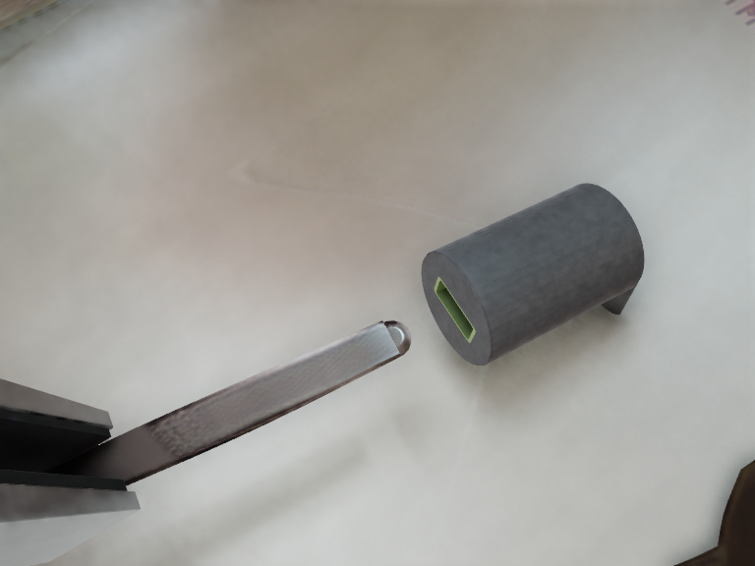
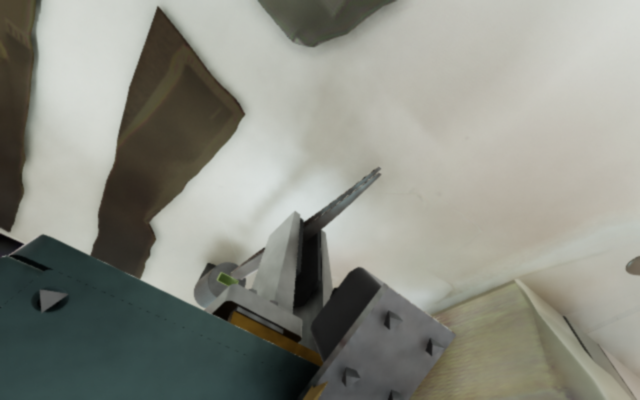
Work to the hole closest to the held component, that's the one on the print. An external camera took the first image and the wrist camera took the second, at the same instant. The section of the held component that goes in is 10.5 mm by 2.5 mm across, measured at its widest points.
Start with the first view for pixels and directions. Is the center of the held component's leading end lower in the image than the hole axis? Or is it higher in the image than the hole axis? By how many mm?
Higher, 0.3 mm
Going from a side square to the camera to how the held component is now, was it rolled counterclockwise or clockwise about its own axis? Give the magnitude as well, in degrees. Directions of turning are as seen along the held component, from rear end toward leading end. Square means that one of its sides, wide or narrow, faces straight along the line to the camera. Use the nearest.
Counterclockwise, 19°
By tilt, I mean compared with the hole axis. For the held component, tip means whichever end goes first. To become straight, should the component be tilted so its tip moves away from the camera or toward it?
It should be tilted so its tip moves away from the camera.
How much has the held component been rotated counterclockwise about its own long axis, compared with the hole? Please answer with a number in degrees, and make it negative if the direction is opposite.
0
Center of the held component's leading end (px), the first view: (409, 330)
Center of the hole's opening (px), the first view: (454, 309)
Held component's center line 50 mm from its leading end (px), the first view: (209, 425)
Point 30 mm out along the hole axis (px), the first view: (344, 363)
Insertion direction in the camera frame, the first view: [0.86, -0.40, 0.31]
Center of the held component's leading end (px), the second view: (233, 277)
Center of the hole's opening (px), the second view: (228, 280)
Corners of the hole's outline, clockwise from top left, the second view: (221, 272), (237, 280), (234, 288), (217, 280)
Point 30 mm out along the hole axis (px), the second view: (241, 271)
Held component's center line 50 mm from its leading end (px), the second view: (268, 253)
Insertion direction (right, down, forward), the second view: [-0.57, 0.42, 0.70]
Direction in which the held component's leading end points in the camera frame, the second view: [-0.65, 0.49, 0.59]
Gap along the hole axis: 12.7 mm
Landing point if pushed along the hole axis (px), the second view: (227, 281)
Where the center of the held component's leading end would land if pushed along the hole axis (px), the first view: (454, 308)
